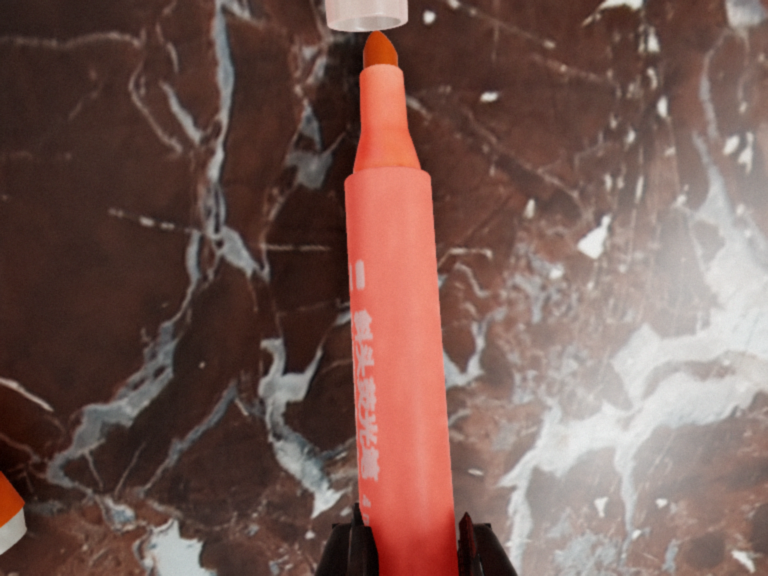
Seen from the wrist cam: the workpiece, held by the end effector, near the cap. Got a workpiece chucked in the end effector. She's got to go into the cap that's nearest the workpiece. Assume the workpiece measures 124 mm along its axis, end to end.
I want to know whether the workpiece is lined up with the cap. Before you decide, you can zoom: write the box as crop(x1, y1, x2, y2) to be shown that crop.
crop(270, 0, 470, 200)
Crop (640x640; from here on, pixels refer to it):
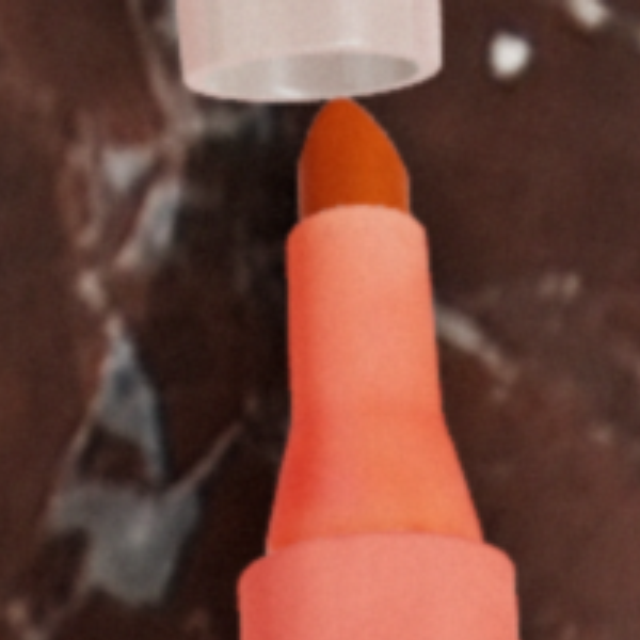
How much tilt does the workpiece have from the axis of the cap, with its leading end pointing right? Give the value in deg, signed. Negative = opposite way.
0
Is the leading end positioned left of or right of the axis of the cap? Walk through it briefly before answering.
Leading end at (349, 119), cap at (312, 76)
Gap along the axis ≈ 2.4 mm
Pushed straight in, it lands at (346, 73)
Its miss has a component of 34.0 px right
Scale that way ≈ 18.12 px/mm
Offset = 34.0 / 18.12 = 1.9 mm
Final answer: right
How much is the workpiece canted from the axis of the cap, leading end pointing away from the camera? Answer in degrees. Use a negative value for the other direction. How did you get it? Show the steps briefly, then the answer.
If it were straight, the workpiece would be seen about 80° from end-on
It's seen about 60° from end-on
Its tail end leans 80 - 60 = 20° toward the camera, so its leading end points away from the camera
Final answer: 20
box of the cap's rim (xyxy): [210, 53, 413, 96]
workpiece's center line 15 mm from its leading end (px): (364, 376)
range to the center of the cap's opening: 11.6 cm
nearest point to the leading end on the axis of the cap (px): (315, 122)
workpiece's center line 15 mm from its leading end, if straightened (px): (365, 398)
